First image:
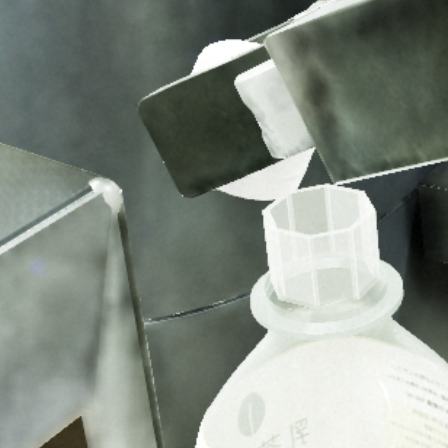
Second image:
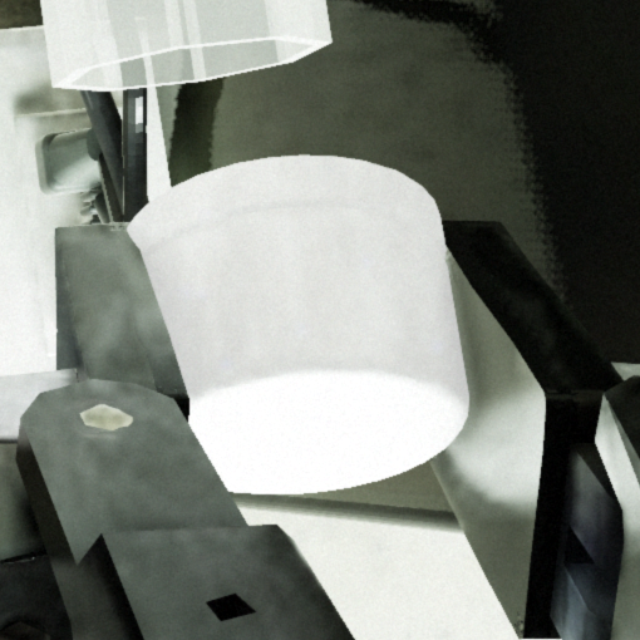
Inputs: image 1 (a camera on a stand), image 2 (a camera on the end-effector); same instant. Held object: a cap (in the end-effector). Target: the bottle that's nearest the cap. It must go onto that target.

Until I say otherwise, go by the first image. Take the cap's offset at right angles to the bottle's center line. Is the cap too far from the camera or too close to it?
Too close to the camera, by 1 mm.
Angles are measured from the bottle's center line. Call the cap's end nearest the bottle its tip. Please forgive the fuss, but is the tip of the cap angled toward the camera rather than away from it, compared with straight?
No
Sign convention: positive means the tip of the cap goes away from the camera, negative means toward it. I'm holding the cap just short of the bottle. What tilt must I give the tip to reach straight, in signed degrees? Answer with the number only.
-6.9
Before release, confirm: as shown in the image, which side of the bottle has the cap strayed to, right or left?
Left
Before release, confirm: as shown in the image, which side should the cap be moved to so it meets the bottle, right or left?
Right
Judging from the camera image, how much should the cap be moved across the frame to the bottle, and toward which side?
16 mm toward the right
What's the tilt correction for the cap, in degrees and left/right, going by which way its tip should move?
26.7° right
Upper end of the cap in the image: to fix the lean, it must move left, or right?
left
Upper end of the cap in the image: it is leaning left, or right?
right
